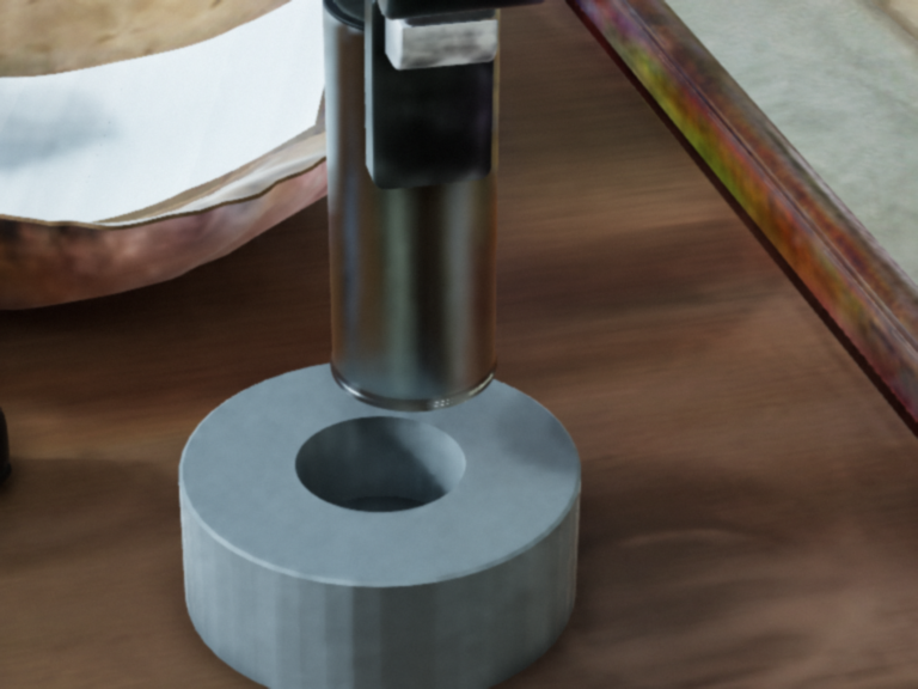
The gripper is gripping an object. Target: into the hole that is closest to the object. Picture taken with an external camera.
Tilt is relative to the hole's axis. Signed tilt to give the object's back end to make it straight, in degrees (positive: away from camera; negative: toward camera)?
+2°
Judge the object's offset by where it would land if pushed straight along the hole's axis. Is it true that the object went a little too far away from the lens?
Yes
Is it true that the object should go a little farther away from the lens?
No
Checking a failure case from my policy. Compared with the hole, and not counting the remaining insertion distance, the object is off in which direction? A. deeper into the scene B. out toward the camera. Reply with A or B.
A
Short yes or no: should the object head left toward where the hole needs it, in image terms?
Yes
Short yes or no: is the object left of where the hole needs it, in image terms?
No
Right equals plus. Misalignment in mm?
6.6 mm
